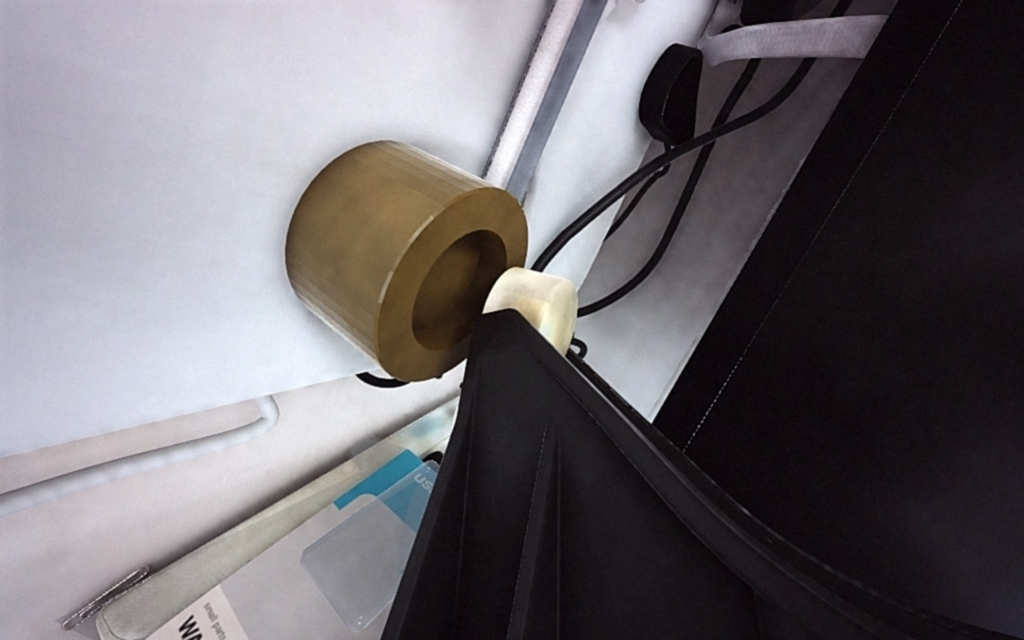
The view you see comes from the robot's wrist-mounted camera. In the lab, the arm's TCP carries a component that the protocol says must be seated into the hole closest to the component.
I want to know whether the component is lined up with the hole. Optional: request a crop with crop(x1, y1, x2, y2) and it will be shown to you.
crop(340, 180, 590, 430)
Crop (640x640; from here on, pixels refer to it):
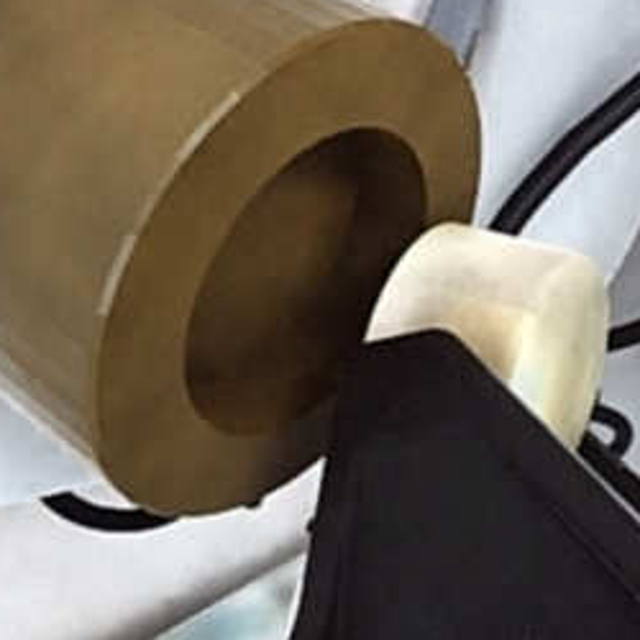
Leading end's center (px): (423, 352)
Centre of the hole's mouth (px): (316, 288)
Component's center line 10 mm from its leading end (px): (502, 375)
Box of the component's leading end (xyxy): [352, 222, 483, 479]
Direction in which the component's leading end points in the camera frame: [-0.88, -0.26, 0.41]
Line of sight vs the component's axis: 65 degrees
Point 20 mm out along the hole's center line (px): (470, 385)
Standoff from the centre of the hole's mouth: 5.4 mm
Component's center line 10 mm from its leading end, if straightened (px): (492, 396)
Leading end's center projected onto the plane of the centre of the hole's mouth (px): (387, 329)
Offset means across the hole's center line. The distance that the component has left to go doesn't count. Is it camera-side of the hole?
No.
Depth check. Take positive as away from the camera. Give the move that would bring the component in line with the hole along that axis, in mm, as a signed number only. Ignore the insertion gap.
-18.0
